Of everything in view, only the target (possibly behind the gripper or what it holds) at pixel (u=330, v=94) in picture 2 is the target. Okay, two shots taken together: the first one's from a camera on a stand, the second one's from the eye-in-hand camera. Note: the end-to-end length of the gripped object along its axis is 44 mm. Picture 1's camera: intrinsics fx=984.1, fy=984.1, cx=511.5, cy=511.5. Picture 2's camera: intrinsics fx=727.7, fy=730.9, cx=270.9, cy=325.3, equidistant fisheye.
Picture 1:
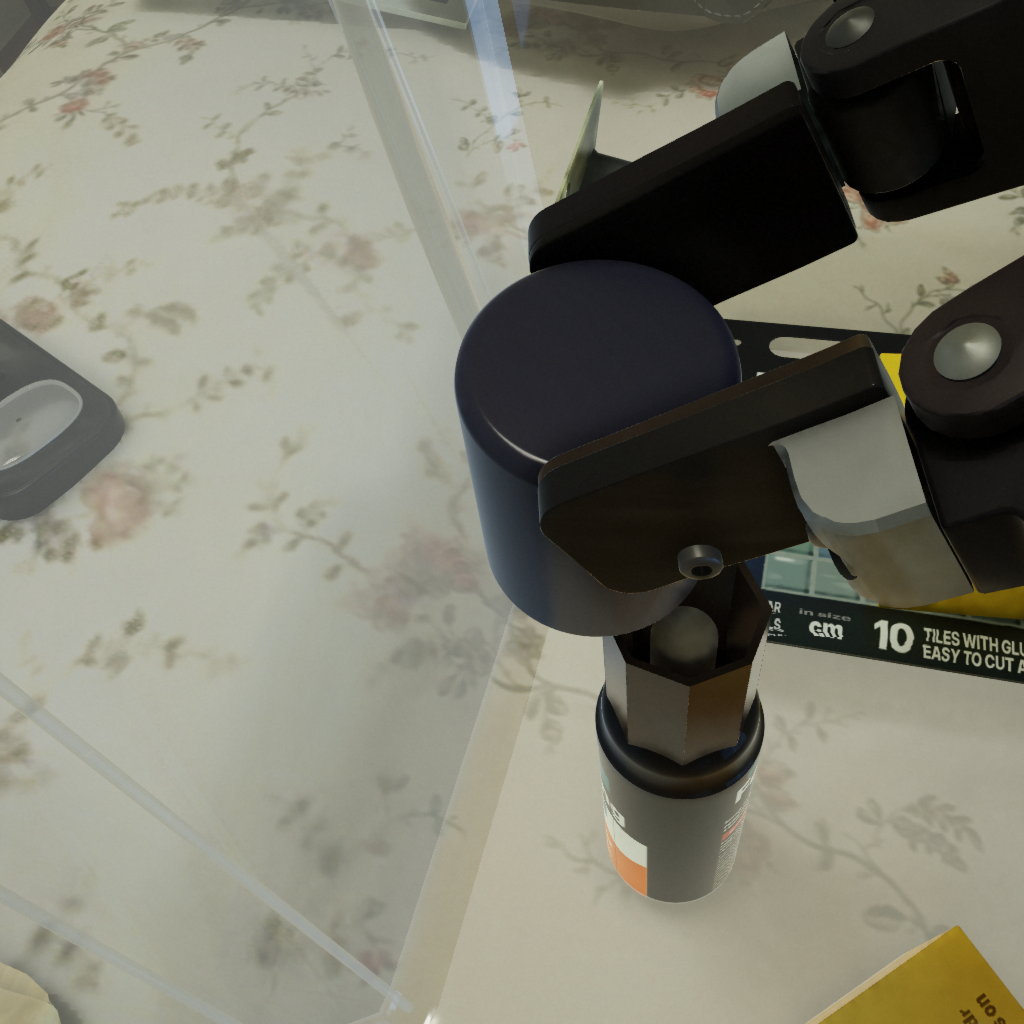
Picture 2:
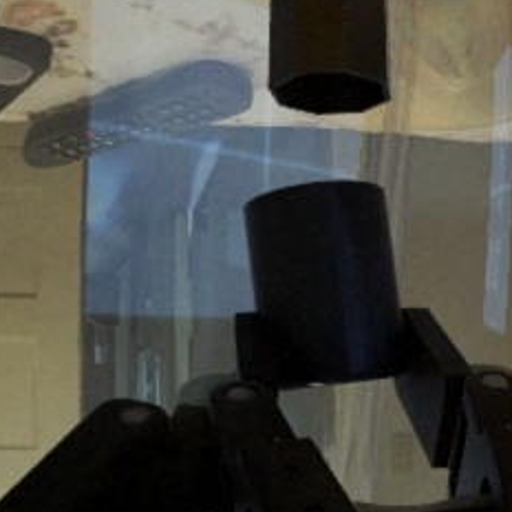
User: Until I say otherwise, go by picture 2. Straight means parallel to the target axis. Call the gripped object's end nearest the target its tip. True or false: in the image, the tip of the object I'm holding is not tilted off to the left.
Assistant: False
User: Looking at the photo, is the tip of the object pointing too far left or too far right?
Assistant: It's pointing too far left.
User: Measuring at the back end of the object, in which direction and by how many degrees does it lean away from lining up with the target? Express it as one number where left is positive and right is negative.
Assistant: -8°
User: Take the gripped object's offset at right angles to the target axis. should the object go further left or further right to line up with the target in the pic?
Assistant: further right
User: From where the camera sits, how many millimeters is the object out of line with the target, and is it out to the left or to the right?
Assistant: 3.9 mm, to the left
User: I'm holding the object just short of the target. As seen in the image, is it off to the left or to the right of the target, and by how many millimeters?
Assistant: To the left, 3.9 mm
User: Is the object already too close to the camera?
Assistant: No
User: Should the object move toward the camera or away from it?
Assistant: toward
